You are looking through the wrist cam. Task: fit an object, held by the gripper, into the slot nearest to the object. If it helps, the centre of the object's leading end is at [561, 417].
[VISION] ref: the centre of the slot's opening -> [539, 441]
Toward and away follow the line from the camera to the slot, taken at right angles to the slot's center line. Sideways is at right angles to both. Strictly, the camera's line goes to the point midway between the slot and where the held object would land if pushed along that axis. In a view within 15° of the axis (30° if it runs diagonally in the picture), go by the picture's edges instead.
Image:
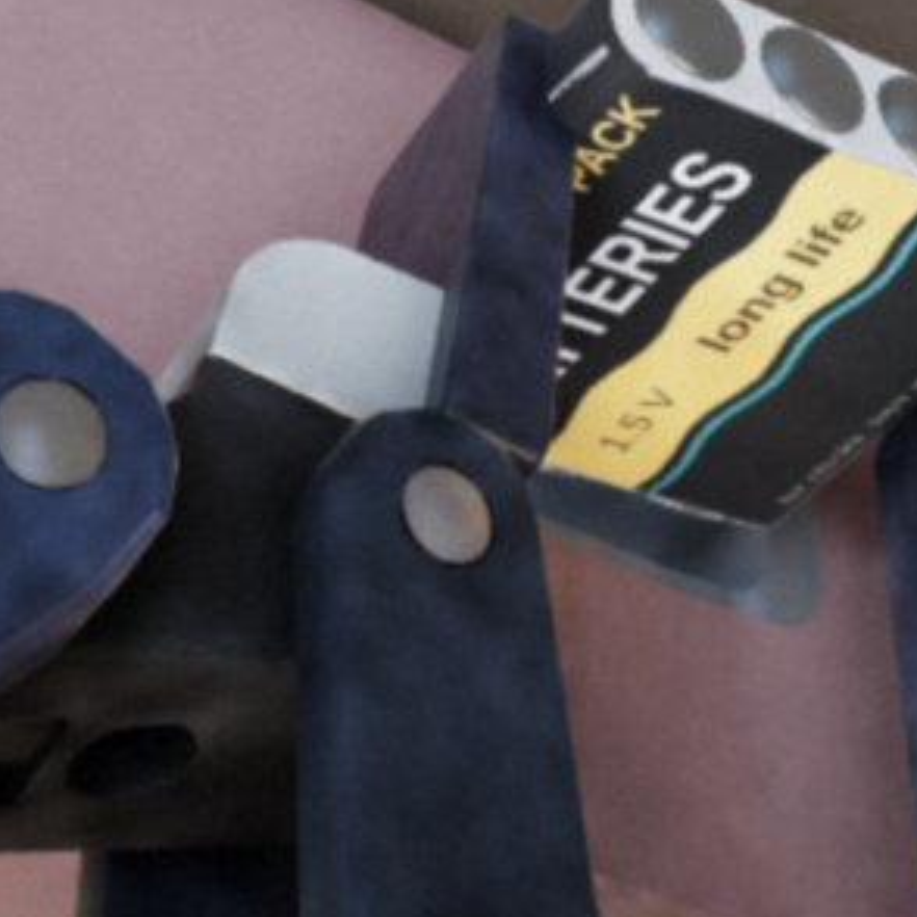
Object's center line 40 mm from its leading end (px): [852, 125]
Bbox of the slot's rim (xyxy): [271, 273, 767, 610]
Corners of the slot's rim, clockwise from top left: [309, 273], [767, 475], [767, 610], [271, 402]
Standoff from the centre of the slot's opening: 1.9 mm
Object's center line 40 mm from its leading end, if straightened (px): [838, 130]
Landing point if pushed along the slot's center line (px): [550, 429]

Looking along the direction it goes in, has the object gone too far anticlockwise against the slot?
Yes

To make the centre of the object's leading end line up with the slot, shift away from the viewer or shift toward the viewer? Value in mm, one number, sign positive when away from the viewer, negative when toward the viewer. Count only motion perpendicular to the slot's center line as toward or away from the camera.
-1.7

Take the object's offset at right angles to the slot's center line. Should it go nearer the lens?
Yes

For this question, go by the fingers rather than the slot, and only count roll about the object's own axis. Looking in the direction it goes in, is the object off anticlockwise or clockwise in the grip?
anticlockwise

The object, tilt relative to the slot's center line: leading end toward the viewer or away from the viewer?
Toward

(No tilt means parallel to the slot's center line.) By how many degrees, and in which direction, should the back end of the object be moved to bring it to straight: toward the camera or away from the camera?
2°, toward the camera
